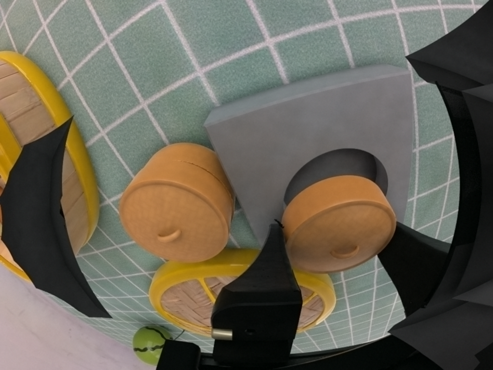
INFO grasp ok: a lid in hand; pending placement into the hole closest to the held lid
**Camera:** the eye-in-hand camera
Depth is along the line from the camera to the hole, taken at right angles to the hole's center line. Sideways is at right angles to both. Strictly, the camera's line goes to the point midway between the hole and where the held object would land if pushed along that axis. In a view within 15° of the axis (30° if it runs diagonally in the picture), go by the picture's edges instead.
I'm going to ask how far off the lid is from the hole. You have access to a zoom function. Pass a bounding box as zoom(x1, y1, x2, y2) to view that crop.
zoom(200, 80, 430, 310)
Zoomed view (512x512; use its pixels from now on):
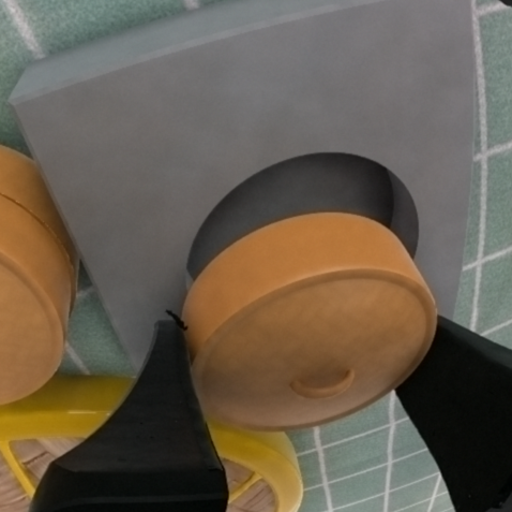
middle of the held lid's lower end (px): (300,310)
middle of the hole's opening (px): (308,266)
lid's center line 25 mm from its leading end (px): (326,392)
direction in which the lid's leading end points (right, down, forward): [0.02, -0.62, 0.78]
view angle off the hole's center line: 43 deg
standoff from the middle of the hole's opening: 5.1 mm
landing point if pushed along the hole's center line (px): (295,297)
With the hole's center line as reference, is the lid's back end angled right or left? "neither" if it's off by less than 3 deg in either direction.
neither
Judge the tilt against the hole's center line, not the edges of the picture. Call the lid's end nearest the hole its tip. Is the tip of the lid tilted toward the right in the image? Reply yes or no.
yes
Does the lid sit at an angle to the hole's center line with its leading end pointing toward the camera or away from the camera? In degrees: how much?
toward, 3 deg
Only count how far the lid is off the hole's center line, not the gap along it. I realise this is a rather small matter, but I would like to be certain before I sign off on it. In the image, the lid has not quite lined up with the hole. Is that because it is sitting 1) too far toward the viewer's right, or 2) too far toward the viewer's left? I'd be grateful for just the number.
2
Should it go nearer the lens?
Yes
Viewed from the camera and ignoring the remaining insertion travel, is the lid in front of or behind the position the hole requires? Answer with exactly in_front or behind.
behind
